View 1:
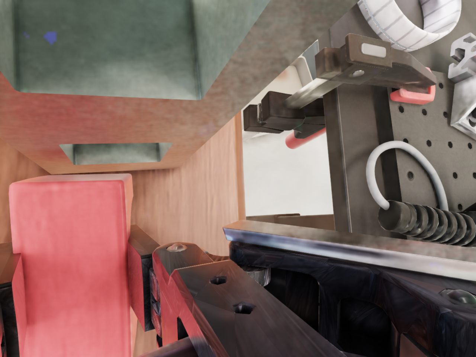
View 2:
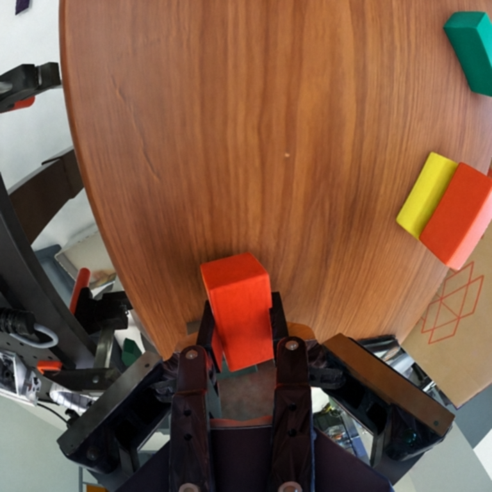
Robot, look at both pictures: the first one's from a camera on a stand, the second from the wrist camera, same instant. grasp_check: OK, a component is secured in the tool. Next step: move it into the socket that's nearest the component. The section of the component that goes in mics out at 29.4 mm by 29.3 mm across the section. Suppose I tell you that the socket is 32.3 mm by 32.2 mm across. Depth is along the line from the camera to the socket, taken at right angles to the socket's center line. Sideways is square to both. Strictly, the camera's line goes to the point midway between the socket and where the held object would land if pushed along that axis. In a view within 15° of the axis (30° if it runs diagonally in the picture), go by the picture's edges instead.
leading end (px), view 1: (81, 176)
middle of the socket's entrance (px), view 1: (119, 154)
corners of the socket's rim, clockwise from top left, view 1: (57, 144), (173, 142), (160, 161), (73, 165)
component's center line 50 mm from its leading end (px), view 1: (89, 322)
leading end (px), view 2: (246, 349)
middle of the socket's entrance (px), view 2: (229, 355)
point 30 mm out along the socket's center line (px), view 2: (220, 331)
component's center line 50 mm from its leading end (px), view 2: (234, 284)
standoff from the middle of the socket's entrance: 0.0074 m
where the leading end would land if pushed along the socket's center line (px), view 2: (247, 355)
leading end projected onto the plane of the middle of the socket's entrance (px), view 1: (79, 154)
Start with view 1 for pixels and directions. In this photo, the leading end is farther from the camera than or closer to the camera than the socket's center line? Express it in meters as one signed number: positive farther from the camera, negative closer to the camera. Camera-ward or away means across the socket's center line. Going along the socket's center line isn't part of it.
-0.0019
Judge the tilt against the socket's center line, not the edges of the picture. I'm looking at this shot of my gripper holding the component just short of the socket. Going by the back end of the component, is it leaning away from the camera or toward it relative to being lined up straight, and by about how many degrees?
Away from the camera, 12.6°
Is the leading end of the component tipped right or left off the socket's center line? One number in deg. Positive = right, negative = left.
0.6
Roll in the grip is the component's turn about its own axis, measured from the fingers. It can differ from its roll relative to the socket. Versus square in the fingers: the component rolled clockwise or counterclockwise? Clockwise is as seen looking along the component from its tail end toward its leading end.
counterclockwise
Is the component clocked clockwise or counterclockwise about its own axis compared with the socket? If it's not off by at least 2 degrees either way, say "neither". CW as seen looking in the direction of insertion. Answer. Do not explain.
counterclockwise
